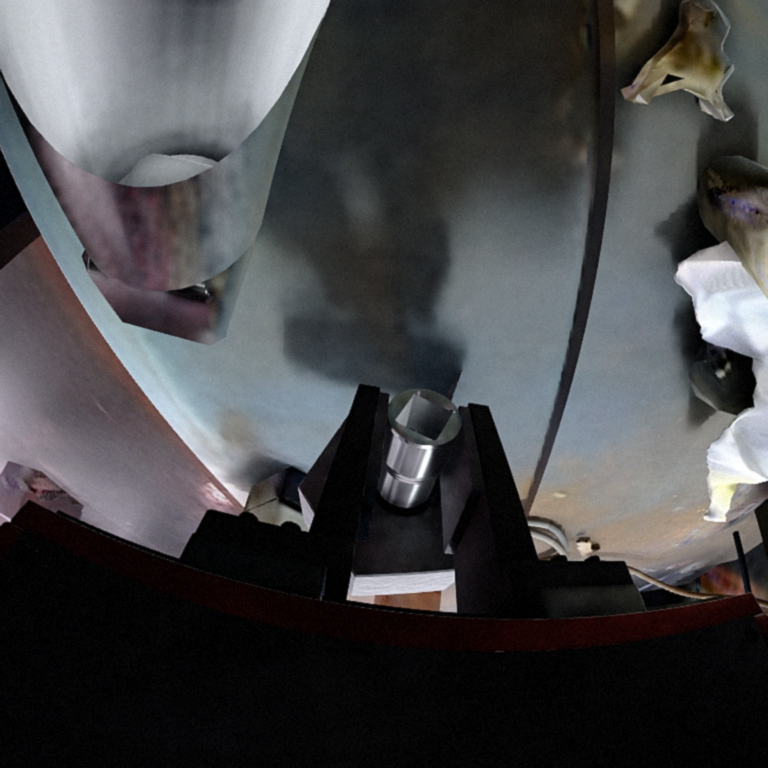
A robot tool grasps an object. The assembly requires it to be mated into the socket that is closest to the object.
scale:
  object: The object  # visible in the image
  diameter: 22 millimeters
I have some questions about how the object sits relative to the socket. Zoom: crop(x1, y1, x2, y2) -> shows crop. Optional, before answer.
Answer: crop(290, 370, 470, 550)
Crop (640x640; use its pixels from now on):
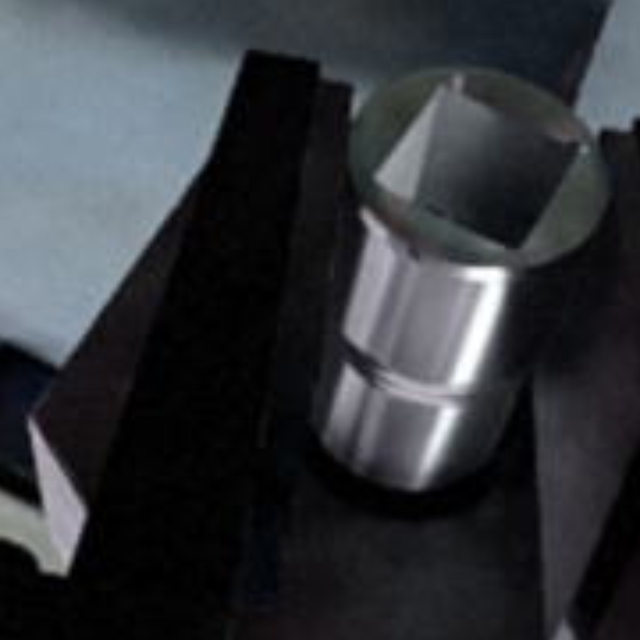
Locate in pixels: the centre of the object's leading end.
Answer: (405, 406)
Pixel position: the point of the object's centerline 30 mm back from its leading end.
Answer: (462, 220)
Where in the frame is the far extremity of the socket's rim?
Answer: (439, 316)
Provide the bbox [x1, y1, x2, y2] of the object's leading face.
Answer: [307, 325, 502, 492]
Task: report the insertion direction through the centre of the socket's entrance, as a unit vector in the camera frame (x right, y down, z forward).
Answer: [-0.11, 0.66, 0.75]
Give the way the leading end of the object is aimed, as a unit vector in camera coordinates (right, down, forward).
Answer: [-0.12, 0.71, 0.69]
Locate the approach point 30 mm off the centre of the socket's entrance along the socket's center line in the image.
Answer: (462, 250)
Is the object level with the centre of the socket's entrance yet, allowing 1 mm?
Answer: Yes
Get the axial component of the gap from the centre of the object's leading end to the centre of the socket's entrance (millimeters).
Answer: 0.9 mm
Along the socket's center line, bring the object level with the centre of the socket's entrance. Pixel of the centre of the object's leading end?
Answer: (404, 410)
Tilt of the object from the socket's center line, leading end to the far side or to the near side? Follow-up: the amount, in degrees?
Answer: Near side, 4 degrees
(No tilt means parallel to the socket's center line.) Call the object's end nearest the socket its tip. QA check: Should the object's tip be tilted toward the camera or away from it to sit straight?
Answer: The tip should be tilted 4° away from the camera.
